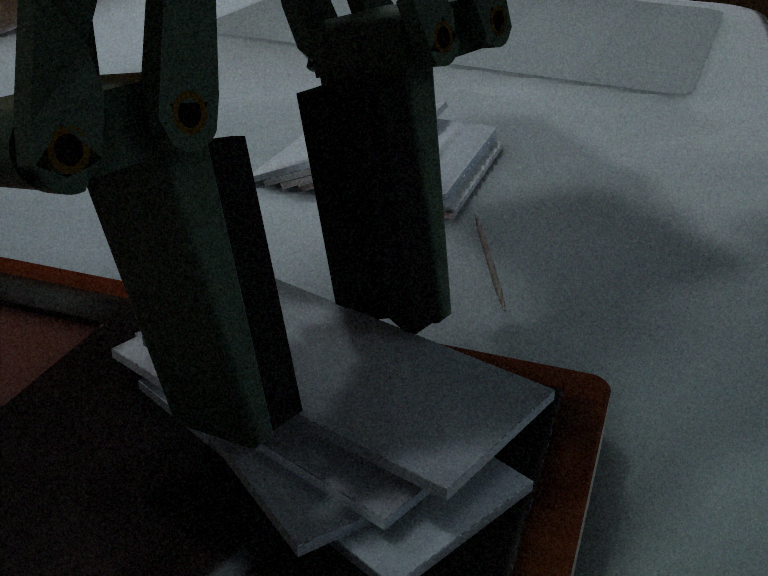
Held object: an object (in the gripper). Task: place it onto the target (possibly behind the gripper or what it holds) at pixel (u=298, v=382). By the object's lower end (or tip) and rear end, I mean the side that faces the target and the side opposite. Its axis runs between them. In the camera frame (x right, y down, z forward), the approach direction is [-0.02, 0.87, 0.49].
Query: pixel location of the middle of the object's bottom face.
[339, 371]
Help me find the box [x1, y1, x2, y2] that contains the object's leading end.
[143, 282, 554, 500]
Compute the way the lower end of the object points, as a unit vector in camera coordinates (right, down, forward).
[0.00, 0.88, 0.47]
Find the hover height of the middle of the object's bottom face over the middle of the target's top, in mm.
3
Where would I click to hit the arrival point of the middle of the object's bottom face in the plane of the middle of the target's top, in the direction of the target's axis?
[339, 383]
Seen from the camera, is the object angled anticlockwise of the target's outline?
Yes
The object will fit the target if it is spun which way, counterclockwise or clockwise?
clockwise
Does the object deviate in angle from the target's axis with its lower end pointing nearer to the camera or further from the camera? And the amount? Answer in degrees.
1° nearer
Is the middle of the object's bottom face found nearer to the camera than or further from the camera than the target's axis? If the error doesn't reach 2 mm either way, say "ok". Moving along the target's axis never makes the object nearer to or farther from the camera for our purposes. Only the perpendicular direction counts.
ok
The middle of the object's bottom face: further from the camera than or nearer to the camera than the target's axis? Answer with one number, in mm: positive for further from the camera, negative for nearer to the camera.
-1
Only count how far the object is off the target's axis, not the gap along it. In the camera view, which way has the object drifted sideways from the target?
To the right
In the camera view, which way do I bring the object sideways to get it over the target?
To the left
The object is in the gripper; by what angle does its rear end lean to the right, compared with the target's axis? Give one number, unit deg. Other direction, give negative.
-1
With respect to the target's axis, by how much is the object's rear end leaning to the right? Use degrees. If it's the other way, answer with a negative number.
-1
